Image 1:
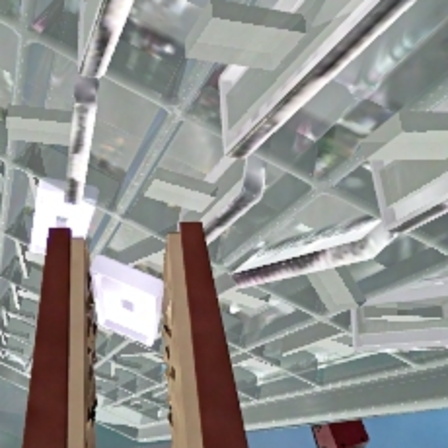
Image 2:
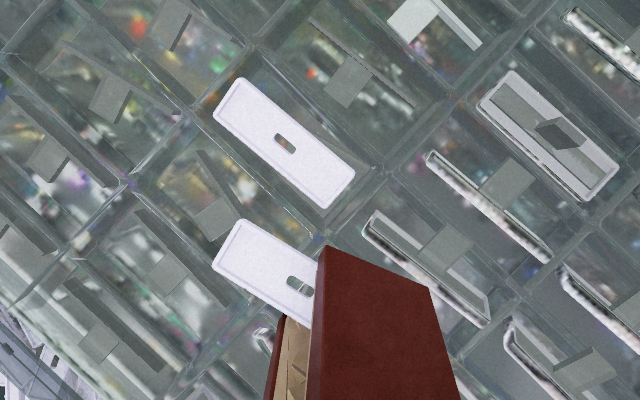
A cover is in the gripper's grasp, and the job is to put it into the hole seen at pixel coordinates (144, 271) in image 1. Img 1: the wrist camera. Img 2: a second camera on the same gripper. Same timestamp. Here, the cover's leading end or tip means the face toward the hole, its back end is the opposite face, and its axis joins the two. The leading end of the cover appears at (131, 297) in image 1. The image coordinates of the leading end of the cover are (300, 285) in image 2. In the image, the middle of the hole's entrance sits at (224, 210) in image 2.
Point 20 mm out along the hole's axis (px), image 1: (107, 352)

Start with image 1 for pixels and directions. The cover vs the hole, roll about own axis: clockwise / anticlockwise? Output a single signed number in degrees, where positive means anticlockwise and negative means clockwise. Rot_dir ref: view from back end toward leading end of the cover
+12

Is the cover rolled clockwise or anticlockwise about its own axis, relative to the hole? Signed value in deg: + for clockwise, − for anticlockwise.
-12

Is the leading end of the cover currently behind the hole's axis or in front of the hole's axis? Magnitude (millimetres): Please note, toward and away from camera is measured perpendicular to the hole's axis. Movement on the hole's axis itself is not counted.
25 mm in front

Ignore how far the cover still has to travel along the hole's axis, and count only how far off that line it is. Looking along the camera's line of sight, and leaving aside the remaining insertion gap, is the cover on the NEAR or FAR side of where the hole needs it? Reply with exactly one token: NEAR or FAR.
NEAR
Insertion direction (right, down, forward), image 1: [0.37, -0.83, 0.41]
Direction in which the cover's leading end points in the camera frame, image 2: [0.06, -0.02, 1.00]
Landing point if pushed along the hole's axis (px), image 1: (160, 232)

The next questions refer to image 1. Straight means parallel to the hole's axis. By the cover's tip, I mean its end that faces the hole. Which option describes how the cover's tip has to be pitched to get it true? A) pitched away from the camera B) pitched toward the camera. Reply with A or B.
A

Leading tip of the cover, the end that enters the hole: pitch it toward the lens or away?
Away
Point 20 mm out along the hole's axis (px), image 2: (198, 216)
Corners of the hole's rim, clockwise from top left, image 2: (191, 119), (316, 237), (256, 300), (133, 183)
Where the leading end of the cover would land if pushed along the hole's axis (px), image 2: (305, 271)
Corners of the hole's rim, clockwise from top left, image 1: (119, 220), (215, 268), (163, 310), (88, 273)

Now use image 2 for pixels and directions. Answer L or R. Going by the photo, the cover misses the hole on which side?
R

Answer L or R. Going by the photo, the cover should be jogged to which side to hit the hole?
L
